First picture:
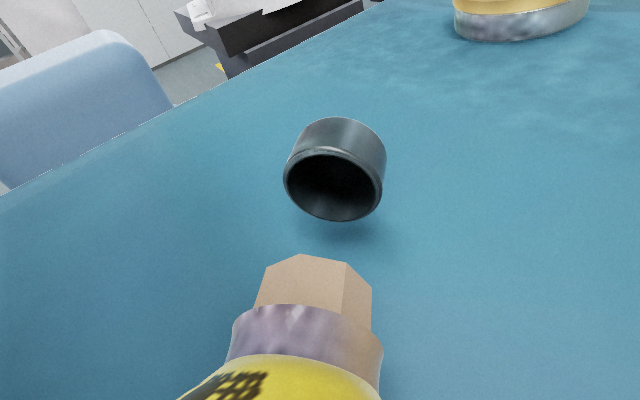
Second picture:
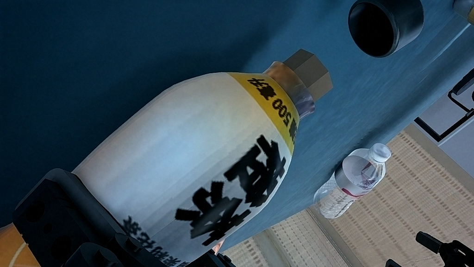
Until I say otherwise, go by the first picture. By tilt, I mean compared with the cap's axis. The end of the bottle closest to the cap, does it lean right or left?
It leans left.
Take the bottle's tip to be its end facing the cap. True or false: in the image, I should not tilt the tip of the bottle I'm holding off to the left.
True
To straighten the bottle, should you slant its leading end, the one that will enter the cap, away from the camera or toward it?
toward
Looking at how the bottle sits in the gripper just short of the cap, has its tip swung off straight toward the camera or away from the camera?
Its tip has swung 5.6° away from the camera.
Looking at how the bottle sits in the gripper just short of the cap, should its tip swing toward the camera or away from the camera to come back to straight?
Its tip should swing 5.6° toward the camera.
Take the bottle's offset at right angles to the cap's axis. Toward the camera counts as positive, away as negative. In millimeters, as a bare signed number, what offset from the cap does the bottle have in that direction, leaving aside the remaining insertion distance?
2.0
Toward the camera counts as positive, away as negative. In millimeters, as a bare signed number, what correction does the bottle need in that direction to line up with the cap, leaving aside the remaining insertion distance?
-2.0
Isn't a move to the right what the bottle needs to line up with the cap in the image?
No
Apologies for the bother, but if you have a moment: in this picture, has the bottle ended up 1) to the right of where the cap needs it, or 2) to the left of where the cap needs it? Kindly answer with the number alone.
1
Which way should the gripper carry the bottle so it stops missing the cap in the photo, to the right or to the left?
It should carry it to the left.
